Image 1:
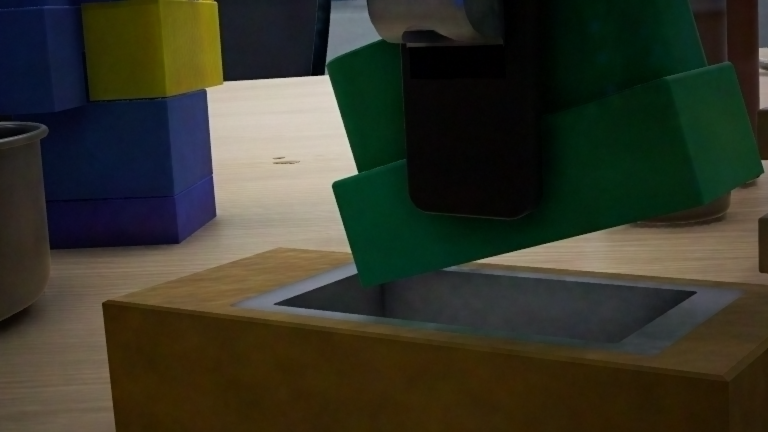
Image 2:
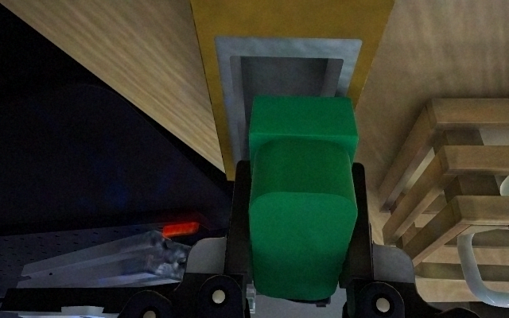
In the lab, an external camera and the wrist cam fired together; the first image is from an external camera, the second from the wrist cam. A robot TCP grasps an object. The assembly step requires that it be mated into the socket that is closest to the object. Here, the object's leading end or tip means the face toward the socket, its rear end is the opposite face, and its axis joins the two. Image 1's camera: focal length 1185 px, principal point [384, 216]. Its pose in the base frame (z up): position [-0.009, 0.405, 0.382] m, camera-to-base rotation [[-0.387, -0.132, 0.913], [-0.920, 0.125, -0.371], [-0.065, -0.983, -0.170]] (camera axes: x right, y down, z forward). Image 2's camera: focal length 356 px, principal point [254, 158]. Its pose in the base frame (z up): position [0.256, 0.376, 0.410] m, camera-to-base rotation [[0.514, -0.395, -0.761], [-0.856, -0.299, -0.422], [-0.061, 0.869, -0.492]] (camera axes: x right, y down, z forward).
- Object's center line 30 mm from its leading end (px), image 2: [297, 232]
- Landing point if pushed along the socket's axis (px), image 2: [297, 140]
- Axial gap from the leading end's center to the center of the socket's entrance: 11 mm
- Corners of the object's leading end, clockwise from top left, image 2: [253, 95], [351, 97], [328, 216], [258, 212]
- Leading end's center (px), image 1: [557, 231]
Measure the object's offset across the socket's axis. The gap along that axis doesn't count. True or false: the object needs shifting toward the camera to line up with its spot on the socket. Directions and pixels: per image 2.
True
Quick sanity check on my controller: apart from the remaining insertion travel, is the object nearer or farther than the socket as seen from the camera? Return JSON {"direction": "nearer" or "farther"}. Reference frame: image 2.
{"direction": "farther"}
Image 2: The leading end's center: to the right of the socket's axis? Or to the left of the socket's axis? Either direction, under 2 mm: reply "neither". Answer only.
Right
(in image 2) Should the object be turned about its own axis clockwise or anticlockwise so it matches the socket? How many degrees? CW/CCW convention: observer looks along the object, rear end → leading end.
Clockwise, 1.4°
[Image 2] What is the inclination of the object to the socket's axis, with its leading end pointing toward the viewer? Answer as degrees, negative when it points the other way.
-15.4
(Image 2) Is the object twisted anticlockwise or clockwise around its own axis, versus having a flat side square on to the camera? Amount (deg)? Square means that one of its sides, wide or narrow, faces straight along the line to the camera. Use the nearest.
Clockwise, 3.3°
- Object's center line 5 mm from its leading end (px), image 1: [549, 203]
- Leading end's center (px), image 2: [297, 165]
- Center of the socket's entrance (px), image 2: [281, 122]
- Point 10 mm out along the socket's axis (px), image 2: [281, 145]
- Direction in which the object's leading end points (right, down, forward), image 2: [0.08, -0.71, 0.70]
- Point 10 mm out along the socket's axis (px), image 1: [476, 240]
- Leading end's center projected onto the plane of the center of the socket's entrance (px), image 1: [560, 295]
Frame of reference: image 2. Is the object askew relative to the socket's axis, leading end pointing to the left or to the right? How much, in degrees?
0.0°
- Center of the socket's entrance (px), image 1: [479, 298]
